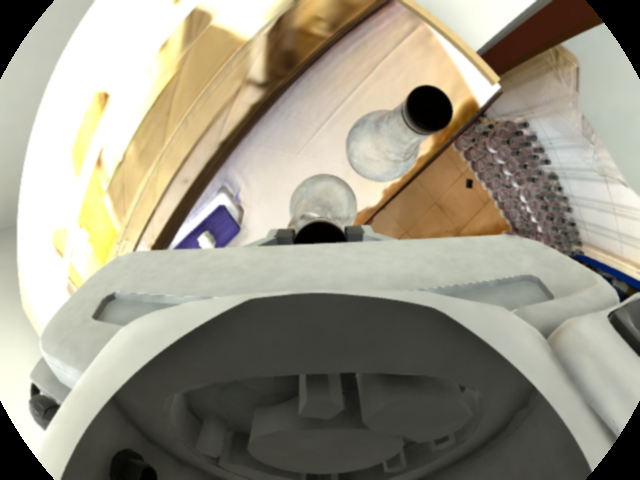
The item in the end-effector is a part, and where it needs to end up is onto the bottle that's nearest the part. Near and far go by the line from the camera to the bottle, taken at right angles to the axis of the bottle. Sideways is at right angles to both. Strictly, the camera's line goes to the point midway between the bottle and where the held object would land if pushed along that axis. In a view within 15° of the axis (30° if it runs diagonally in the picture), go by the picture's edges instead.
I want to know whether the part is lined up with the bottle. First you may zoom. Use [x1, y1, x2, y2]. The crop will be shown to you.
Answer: [250, 180, 370, 300]
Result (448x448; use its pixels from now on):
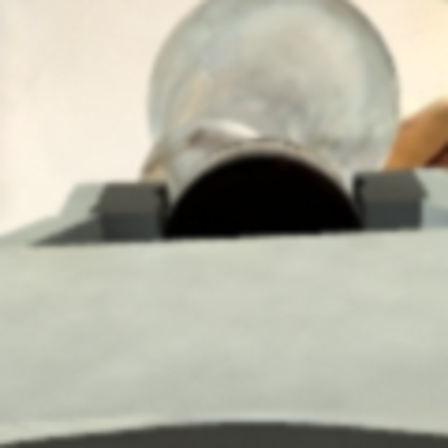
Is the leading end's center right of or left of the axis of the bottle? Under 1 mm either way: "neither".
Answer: Right
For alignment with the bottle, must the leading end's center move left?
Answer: Yes
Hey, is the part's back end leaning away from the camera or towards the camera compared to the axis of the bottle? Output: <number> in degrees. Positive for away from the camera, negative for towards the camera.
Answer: -2
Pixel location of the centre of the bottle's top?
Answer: (203, 211)
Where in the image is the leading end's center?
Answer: (262, 230)
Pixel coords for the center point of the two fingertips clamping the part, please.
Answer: (262, 217)
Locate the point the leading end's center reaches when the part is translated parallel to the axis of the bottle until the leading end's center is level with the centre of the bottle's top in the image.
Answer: (265, 222)
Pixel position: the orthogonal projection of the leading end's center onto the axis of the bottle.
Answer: (198, 219)
